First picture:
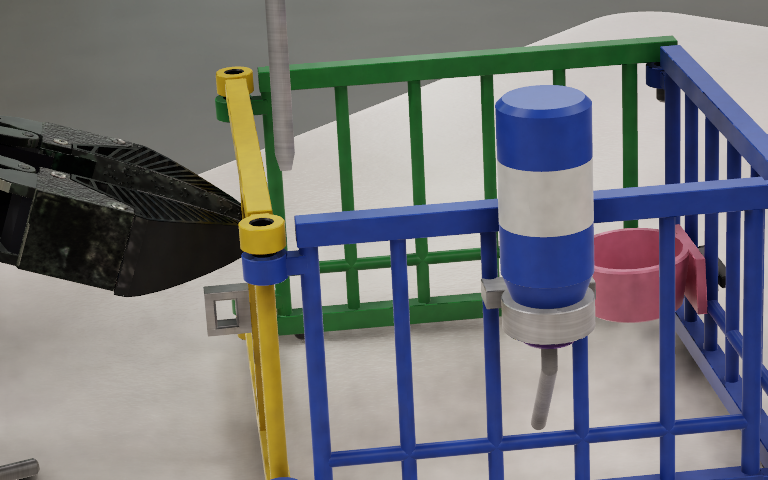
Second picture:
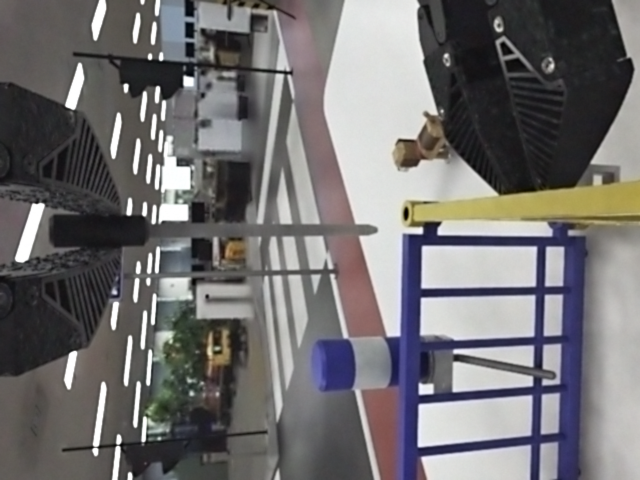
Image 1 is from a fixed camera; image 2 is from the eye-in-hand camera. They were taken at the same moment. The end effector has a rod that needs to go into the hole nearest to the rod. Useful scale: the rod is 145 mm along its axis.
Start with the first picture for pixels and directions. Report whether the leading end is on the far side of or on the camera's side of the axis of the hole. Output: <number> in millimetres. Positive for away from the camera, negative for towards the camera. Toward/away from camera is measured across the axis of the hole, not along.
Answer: 0
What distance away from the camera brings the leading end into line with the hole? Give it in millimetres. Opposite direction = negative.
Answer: 0
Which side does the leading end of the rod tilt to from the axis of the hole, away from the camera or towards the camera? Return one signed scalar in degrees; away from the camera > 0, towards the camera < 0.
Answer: -12
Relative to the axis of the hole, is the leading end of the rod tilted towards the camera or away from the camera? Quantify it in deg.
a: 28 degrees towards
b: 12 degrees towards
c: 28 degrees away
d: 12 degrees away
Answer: b
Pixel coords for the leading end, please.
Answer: (286, 170)
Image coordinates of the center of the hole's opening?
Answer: (261, 222)
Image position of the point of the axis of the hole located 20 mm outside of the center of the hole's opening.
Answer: (256, 159)
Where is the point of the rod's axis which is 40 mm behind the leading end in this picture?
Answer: (277, 37)
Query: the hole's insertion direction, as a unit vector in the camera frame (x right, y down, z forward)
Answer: [0.05, 0.93, 0.36]
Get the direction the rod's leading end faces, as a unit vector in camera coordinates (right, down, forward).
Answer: [0.06, 0.99, 0.15]
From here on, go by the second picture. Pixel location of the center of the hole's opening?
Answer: (406, 213)
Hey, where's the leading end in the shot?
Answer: (376, 229)
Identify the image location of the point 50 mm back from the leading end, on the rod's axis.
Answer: (284, 230)
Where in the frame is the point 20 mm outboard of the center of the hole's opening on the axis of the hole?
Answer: (369, 212)
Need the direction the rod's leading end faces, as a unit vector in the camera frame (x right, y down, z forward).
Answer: [0.90, -0.01, 0.44]
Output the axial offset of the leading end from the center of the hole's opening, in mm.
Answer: 16 mm
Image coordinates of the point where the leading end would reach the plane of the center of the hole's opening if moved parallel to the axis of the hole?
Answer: (405, 230)
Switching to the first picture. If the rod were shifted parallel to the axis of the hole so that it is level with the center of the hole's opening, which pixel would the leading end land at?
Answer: (289, 219)
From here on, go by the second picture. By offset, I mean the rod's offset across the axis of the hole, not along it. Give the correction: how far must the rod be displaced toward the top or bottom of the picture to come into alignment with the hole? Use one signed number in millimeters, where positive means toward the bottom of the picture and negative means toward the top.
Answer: -9 mm
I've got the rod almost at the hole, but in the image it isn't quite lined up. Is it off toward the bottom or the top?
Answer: bottom
